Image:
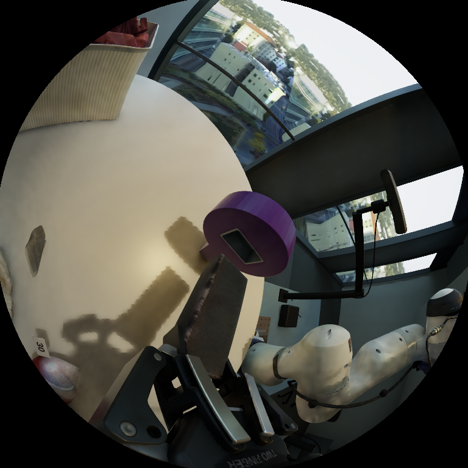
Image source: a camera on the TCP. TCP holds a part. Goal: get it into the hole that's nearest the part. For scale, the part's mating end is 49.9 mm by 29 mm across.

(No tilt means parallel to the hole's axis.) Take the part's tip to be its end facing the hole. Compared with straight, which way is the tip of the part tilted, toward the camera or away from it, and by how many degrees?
Away from the camera, 18°

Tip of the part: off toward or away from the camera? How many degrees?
Away, 18°

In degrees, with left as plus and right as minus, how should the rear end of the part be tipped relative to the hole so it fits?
+9°

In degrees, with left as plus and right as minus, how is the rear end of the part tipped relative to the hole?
-9°

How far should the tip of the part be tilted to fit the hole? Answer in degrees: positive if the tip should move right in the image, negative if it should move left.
+9°
